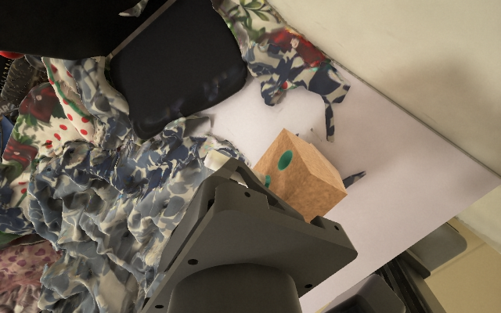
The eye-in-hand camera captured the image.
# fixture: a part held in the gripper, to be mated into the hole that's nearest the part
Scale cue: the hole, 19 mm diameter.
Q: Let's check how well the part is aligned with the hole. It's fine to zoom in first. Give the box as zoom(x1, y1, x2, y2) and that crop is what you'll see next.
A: zoom(190, 130, 290, 230)
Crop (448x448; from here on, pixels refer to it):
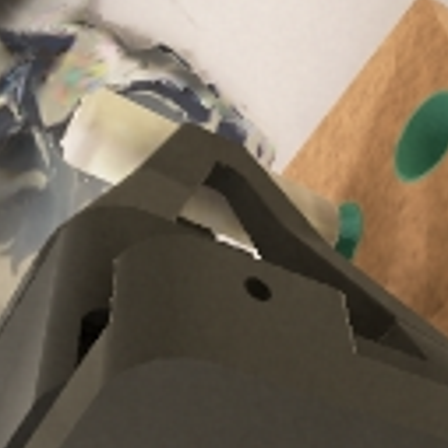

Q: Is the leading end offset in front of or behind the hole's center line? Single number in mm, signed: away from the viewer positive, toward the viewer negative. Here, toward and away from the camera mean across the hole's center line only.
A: -2

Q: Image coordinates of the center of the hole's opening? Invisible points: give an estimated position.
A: [333, 246]

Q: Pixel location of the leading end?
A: [326, 240]

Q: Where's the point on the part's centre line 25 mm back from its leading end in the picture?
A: [222, 190]

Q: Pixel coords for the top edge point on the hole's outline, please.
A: [352, 206]

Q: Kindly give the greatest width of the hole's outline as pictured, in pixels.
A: 89

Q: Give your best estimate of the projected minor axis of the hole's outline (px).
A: 40

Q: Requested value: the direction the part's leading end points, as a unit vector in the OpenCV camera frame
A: [0.86, 0.44, 0.26]

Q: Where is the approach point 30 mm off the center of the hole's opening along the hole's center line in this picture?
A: [213, 188]

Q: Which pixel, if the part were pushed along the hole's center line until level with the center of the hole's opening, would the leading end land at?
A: [338, 246]
